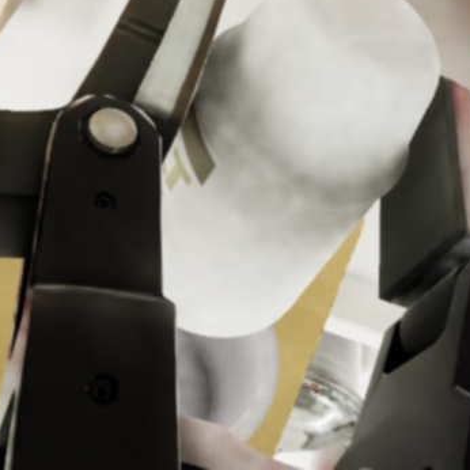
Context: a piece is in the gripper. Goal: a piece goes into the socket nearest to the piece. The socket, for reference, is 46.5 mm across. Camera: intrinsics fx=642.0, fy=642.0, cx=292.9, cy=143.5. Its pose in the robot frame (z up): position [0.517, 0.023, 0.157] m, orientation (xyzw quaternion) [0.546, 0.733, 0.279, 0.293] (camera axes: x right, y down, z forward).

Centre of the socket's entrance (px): [177, 346]
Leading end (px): [213, 239]
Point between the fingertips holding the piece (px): [314, 61]
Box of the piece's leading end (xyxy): [111, 156, 303, 338]
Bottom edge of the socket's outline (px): [165, 445]
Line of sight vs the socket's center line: 26.0°
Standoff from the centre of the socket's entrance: 33.2 mm
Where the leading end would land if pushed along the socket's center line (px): [169, 299]
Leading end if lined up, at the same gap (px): [224, 292]

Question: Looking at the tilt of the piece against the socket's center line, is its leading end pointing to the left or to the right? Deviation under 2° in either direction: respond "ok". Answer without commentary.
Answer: ok

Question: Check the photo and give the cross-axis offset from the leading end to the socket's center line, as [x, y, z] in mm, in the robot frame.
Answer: [1.1, 5.1, 11.5]

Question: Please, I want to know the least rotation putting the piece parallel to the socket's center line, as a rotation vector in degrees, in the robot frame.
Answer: [0, 0, 0]

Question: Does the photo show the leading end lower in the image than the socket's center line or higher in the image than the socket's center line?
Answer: Higher

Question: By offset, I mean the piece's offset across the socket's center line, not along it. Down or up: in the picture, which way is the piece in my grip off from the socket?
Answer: up

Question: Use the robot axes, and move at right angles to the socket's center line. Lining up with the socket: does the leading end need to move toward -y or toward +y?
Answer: +y

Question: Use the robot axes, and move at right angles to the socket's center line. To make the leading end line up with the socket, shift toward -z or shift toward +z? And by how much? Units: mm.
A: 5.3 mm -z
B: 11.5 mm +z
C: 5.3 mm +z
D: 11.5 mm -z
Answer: B

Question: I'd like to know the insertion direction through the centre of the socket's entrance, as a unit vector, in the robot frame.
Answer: [0.98, -0.21, 0.00]

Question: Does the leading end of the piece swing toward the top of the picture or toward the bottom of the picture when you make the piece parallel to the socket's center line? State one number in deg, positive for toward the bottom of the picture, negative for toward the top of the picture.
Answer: -0.5
